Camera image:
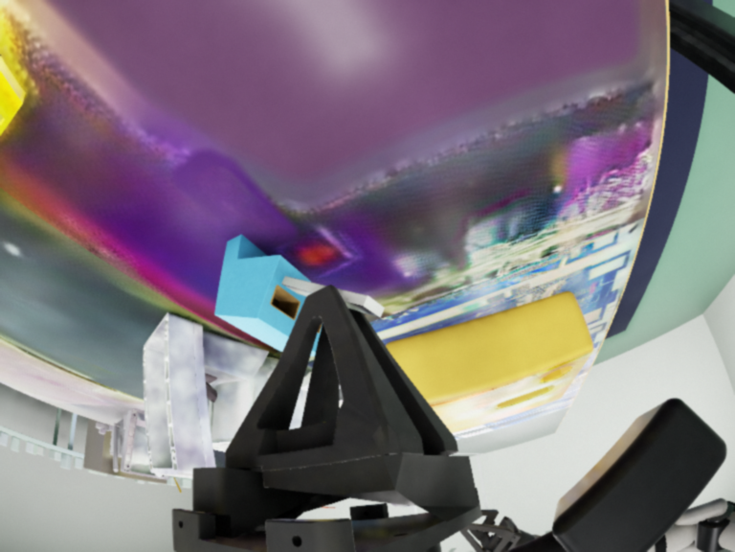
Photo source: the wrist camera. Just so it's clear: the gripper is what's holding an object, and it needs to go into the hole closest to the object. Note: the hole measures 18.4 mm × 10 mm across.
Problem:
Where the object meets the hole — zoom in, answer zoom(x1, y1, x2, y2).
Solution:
zoom(260, 220, 400, 360)
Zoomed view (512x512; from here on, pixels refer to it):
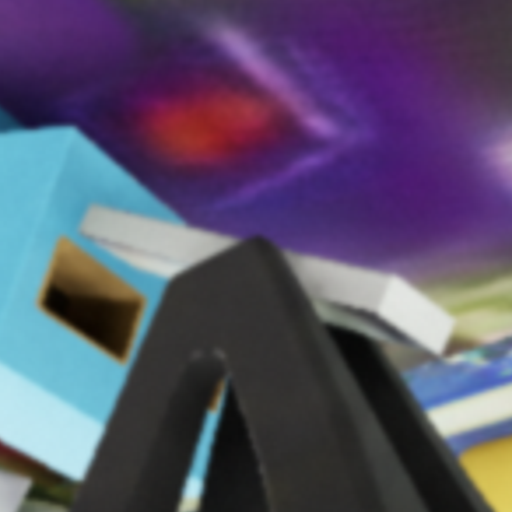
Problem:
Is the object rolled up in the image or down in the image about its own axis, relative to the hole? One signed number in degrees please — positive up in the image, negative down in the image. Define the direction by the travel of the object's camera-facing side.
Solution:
-3.6
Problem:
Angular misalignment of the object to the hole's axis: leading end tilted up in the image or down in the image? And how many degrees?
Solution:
up, 10.2 deg
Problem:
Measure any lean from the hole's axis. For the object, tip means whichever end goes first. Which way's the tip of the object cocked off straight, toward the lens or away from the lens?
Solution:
Away
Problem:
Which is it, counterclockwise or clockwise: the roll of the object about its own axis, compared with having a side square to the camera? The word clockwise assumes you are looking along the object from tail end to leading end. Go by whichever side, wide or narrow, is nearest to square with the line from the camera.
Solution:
clockwise
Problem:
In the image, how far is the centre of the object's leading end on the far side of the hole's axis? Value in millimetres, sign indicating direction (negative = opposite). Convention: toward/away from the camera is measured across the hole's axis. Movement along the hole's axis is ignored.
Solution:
1.1
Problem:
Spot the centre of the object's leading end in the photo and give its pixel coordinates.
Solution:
(117, 237)
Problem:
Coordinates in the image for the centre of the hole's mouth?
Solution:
(94, 302)
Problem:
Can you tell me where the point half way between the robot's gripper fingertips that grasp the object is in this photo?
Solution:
(258, 281)
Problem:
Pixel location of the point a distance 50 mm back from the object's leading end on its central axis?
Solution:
(385, 308)
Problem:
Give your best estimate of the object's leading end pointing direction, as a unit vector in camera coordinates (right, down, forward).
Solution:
[-0.75, -0.14, 0.65]
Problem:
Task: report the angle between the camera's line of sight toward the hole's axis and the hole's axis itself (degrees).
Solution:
46.2 deg
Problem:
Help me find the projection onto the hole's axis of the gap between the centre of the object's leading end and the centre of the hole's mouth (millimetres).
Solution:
3.5 mm
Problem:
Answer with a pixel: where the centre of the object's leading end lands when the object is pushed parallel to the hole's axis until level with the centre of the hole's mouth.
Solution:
(99, 237)
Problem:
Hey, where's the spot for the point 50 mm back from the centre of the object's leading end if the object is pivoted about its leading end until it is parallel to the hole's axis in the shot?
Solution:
(435, 231)
